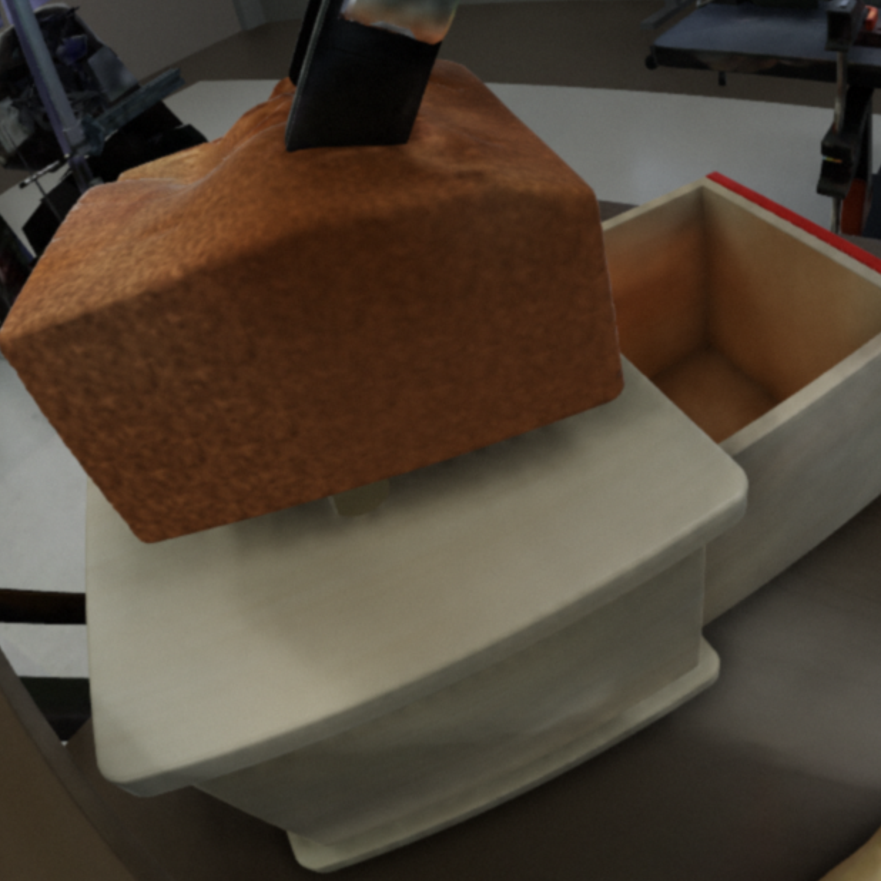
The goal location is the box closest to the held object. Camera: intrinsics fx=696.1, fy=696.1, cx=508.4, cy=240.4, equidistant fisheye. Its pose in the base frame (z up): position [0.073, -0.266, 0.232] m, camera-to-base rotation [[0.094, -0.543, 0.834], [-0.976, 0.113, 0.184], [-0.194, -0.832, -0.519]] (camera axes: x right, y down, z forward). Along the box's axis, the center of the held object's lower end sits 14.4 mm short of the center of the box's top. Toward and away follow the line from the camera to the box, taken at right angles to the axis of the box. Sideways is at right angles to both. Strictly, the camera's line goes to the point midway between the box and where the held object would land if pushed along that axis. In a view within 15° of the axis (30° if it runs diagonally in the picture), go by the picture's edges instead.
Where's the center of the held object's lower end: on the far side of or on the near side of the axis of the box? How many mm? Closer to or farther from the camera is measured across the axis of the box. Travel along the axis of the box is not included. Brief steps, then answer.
Leading end at (352, 348), box at (329, 433)
Gap along the axis ≈ 14.4 mm
Pushed straight on, it lands at (369, 387)
Its miss has a component of 24.1 px to the far side
Scale that way ≈ 2.45 px/mm
Offset = 24.1 / 2.45 = 9.8 mm
=> Far side, 9.8 mm

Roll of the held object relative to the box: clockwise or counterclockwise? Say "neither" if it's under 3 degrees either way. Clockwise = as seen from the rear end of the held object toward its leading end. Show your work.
Across its leading end, its midline runs from (167, 405) to (547, 283)
Matched to the box, that would run from (166, 426) to (535, 269)
So it's rolled about 9° clockwise
=> Clockwise

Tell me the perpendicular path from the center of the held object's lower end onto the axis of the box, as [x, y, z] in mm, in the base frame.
[-16.4, 7.0, 0.0]

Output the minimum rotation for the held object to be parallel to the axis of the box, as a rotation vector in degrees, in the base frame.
[0, -1, 0]

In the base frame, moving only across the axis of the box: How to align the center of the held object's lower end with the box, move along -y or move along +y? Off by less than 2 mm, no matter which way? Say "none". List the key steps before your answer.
Move right ≈ -14.8 mm, along [0.55, -0.84, 0.00]
Move to the far side ≈ -9.8 mm, along [0.84, 0.55, 0.00]
y: -14.8 × -0.84 + -9.8 × 0.55 = 7.0 mm
=> +y

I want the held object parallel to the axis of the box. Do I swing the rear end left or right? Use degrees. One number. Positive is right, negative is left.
-1

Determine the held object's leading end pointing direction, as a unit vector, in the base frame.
[-0.02, 0.00, -1.00]

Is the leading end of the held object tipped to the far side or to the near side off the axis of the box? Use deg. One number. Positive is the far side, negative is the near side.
-1
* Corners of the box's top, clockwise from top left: (92, 380), (478, 214), (763, 483), (97, 791)
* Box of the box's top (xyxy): [92, 214, 763, 791]
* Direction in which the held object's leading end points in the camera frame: [0.19, 0.84, 0.50]
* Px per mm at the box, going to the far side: 2.6
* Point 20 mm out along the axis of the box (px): (301, 377)
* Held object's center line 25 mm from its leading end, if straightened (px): (319, 269)
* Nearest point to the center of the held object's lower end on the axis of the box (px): (309, 393)
